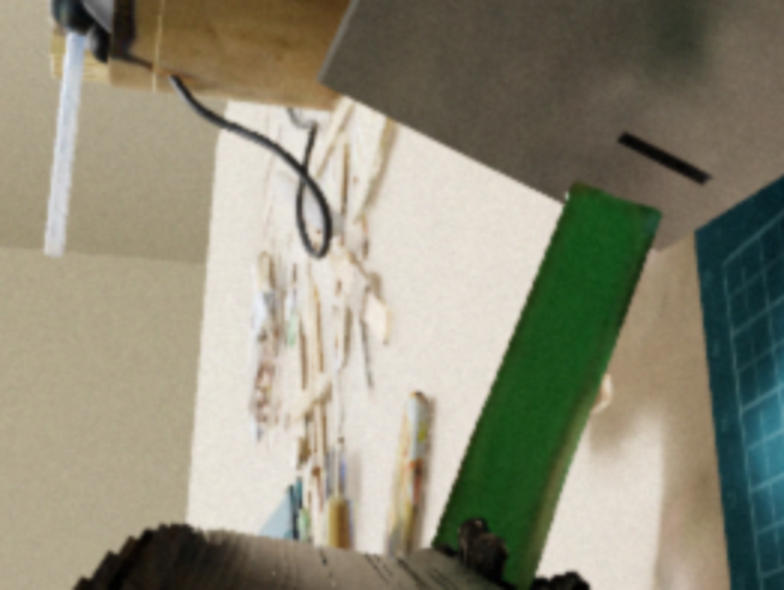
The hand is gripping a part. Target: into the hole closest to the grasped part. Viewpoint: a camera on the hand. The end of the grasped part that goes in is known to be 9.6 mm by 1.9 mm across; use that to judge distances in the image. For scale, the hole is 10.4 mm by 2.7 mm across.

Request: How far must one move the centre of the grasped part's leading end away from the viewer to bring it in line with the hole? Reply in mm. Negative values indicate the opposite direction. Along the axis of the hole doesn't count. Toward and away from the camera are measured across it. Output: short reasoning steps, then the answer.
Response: Leading end at (617, 196), hole at (664, 158)
Gap along the axis ≈ 6.8 mm
Pushed straight in, it lands at (639, 138)
Its miss has a component of 10.1 px toward the viewer
Scale that way ≈ 4.57 px/mm
Offset = 10.1 / 4.57 = 2.2 mm
Answer: 2.2
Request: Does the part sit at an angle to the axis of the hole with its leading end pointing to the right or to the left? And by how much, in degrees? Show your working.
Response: Leading end at (617, 196)
30 mm back along its center line: (511, 483)
If it were straight, that would be at (512, 482)
The difference has a component of 0.4 px to the left
At about 11.24 px/mm, that's 0.4 / 11.24 = 0.0 mm
Its tail end leans asin(0.0 / 30) = 0° that way
Answer: 0°
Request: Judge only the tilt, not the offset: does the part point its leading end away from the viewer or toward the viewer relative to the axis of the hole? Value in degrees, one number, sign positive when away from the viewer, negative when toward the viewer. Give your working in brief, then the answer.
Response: If it were straight, the part would be seen about 65° from end-on
It's seen about 66° from end-on
Its tail end leans 66 - 65 = 1° away from the viewer, so its leading end points toward the viewer
Answer: -1
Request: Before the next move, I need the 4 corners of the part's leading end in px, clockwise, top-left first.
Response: (575, 175), (664, 210), (659, 217), (572, 182)
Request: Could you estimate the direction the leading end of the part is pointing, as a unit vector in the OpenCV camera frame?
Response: [0.35, -0.85, 0.40]
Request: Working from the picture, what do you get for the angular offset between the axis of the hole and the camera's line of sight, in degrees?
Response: 63
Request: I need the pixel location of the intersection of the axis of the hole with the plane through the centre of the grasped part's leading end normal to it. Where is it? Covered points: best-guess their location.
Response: (644, 215)
